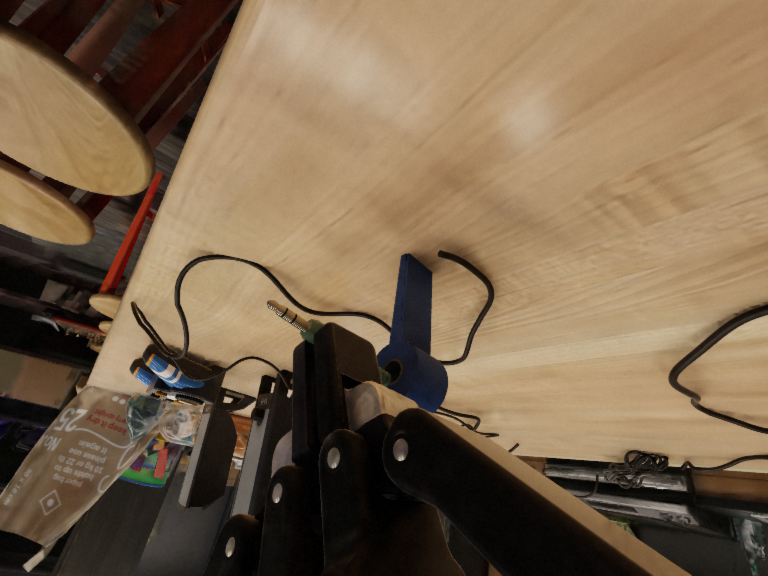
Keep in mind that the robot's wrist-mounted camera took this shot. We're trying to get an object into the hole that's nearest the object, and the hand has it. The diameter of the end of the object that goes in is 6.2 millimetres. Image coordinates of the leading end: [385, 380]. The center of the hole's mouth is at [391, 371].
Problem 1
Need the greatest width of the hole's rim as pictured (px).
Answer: 23

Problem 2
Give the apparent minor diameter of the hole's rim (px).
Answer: 16

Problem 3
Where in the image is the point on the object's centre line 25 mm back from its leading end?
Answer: [333, 345]

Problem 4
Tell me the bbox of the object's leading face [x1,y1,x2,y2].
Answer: [380, 373, 391, 388]

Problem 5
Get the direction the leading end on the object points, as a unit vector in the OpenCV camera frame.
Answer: [0.69, 0.57, 0.45]

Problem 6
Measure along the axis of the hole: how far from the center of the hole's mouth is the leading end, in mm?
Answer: 2.4 mm

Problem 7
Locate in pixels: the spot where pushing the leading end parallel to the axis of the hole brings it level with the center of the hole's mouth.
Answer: [390, 383]

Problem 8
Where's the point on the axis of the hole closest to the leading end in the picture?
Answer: [387, 369]

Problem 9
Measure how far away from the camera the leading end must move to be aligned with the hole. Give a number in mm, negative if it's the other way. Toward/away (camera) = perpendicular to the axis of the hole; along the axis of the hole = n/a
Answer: 1.7

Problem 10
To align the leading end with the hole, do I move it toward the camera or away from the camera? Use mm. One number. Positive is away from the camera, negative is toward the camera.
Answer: 1.7

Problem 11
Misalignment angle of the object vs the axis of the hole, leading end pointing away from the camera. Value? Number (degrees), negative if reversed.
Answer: -8

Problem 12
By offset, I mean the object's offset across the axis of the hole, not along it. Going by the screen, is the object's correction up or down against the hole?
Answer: The correction is up on the screen.

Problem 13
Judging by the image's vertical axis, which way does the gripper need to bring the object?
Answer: Up

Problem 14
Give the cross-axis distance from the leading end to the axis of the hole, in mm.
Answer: 4.2
